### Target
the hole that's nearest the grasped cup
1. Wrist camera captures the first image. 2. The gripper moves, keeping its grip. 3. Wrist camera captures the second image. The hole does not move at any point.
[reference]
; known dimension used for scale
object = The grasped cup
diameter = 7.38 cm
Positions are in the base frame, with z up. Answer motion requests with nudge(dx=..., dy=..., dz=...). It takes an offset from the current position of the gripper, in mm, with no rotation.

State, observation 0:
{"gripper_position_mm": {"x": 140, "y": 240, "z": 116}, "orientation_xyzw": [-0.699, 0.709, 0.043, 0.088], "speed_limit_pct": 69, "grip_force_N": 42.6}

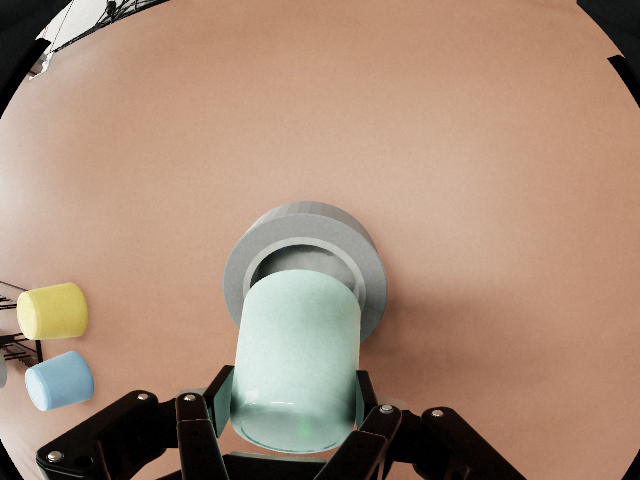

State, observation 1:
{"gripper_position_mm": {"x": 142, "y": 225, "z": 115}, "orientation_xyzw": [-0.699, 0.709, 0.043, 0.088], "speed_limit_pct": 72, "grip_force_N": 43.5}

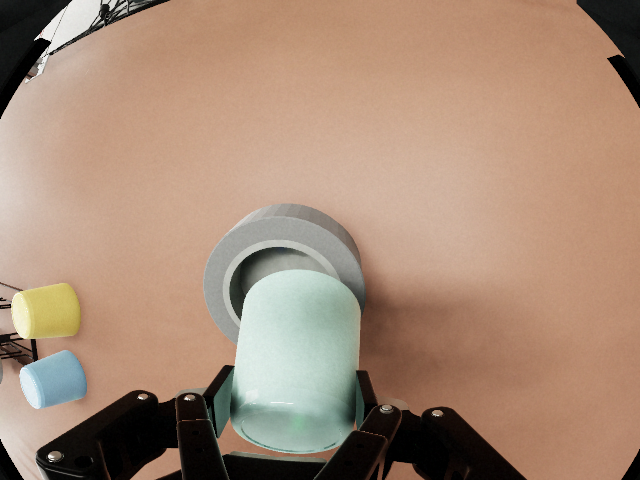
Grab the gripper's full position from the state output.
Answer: {"x": 142, "y": 225, "z": 115}
